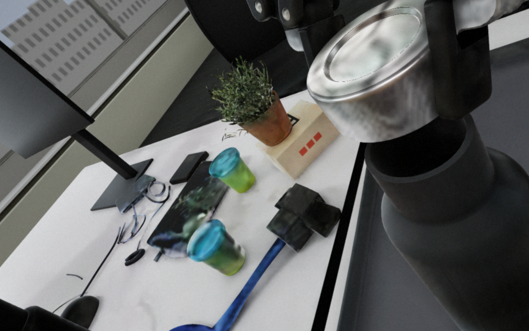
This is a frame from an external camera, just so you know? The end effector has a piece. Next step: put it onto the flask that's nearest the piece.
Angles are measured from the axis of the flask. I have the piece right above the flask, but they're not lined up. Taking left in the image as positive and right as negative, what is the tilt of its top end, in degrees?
2°

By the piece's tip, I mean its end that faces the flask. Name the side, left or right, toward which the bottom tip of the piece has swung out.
right

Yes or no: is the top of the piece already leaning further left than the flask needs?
yes

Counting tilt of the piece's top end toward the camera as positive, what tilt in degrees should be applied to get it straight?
-2°

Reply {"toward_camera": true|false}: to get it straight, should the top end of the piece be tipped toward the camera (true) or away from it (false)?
{"toward_camera": false}

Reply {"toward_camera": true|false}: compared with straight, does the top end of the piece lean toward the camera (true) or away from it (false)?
{"toward_camera": true}

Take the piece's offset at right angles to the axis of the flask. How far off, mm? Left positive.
-3 mm

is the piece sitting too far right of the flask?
yes

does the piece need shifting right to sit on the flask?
no
